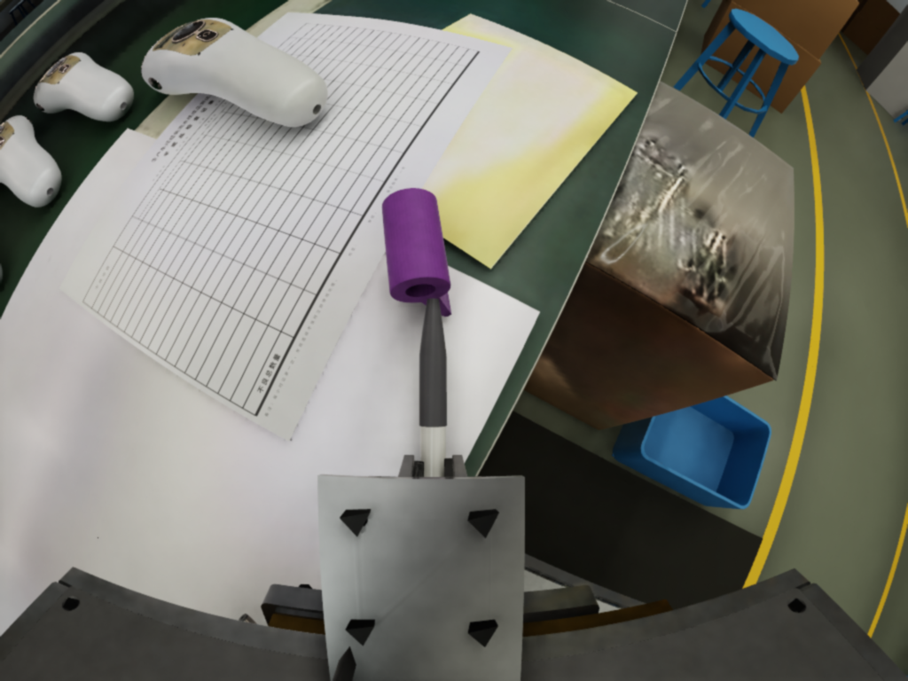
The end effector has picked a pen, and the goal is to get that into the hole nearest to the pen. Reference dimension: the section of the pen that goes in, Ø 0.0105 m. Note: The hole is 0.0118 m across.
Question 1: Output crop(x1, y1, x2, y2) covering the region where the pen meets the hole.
crop(360, 230, 500, 370)
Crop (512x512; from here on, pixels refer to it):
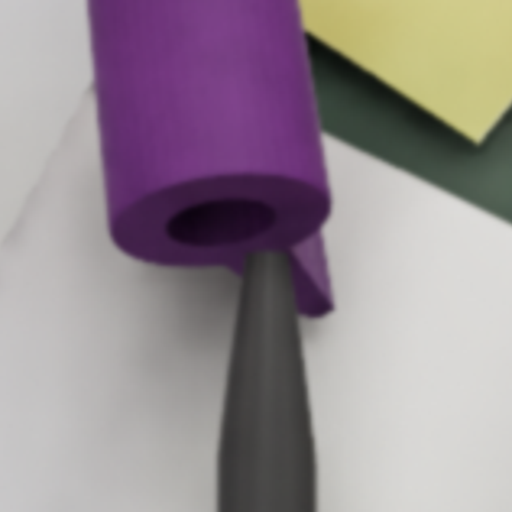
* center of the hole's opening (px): (221, 223)
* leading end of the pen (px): (266, 252)
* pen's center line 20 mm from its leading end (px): (266, 439)
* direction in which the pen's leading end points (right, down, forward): [0.00, -1.00, 0.08]
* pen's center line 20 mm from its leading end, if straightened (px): (293, 431)
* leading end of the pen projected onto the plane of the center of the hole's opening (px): (263, 225)
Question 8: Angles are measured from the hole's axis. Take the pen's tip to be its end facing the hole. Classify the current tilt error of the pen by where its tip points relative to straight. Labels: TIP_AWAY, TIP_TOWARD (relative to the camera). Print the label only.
TIP_TOWARD
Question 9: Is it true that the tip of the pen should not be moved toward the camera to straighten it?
Yes
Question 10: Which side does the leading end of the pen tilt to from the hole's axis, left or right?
right
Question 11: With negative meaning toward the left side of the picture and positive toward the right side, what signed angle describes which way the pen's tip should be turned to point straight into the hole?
-8°
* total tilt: 15°
